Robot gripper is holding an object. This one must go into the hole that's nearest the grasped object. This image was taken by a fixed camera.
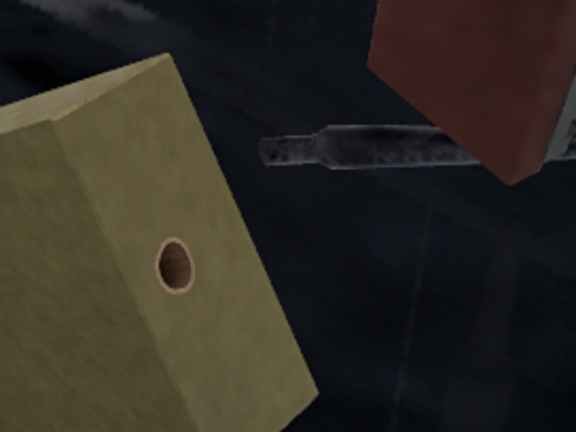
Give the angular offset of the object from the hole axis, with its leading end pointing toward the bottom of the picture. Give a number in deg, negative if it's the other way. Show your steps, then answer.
Leading end at [264, 151]
20 mm back along its center line: [405, 143]
If it were straight, that would be at [411, 115]
The difference has a component of 26.0 px toward the bottom of the picture
At about 10.19 px/mm, that's 26.0 / 10.19 = 2.6 mm
Its rear end leans asin(2.6 / 20) = 7° that way, so its leading end points toward the top of the picture
Final answer: -7
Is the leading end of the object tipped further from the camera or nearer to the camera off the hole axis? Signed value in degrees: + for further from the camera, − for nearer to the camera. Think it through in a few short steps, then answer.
Leading end at [264, 151]
20 mm back along its center line: [405, 143]
If it were straight, that would be at [411, 115]
The difference has a component of 9.0 px nearer to the camera
At about 6.04 px/mm, that's 9.0 / 6.04 = 1.5 mm
Its rear end leans asin(1.5 / 20) = 4° that way, so its leading end points further from the camera
Final answer: 4
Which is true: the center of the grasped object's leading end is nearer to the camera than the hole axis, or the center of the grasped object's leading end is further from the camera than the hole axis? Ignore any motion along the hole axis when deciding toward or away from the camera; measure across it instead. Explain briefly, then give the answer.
Leading end at [264, 151], hole at [175, 265]
Gap along the axis ≈ 13.6 mm
Pushed straight in, it lands at [177, 172]
Its miss has a component of 21.7 px further from the camera
Scale that way ≈ 6.3 px/mm
Offset = 21.7 / 6.3 = 3.4 mm
Final answer: Further
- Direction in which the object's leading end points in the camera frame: [-0.69, -0.02, 0.72]
